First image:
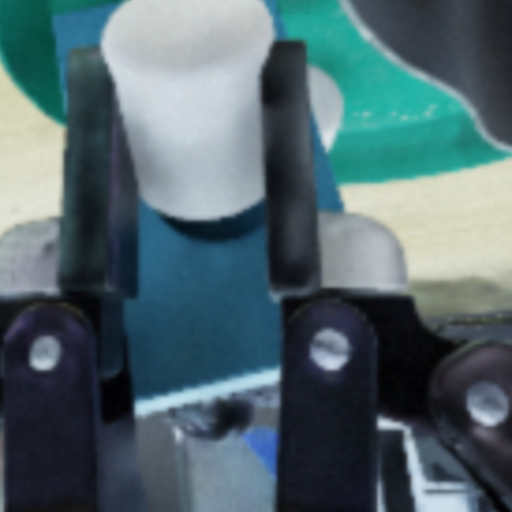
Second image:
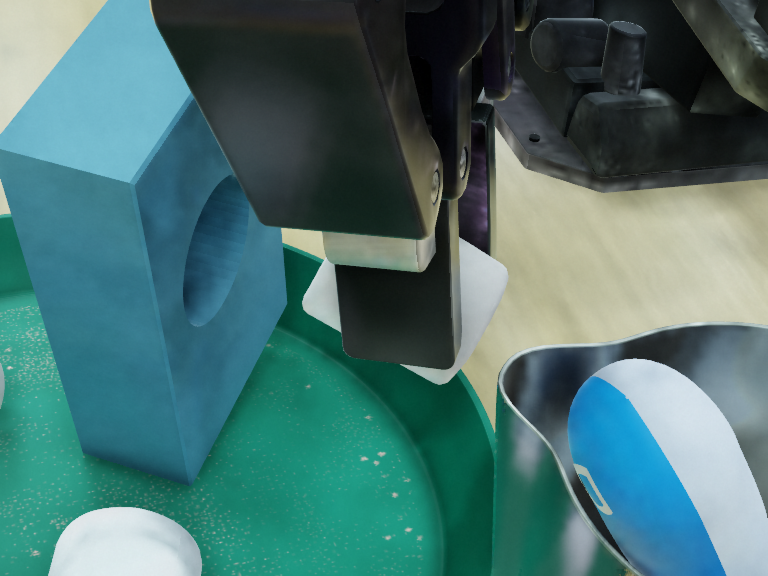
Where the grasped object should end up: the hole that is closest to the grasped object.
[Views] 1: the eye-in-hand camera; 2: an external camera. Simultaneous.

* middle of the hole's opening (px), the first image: (216, 171)
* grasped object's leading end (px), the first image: (206, 165)
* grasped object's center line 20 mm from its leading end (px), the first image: (194, 82)
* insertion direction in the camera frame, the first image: [0.06, 0.47, 0.88]
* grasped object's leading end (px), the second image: (333, 245)
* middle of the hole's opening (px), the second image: (217, 250)
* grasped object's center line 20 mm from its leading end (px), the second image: (422, 296)
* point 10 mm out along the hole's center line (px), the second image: (263, 263)
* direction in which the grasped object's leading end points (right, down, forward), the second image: [-0.86, -0.50, -0.06]
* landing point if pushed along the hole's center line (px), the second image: (219, 215)
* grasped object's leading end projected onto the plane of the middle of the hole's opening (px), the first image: (212, 207)

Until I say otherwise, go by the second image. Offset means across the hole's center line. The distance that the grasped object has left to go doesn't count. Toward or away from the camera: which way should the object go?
Away from the camera

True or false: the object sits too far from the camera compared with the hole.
False

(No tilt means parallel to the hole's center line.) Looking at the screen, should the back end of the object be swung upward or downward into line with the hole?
upward

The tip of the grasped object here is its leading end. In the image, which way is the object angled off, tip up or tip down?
Tip up

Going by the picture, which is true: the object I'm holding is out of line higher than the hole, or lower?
higher

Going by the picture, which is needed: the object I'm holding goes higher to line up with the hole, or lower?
lower

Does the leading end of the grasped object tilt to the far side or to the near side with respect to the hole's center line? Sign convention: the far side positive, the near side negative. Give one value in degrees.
-16
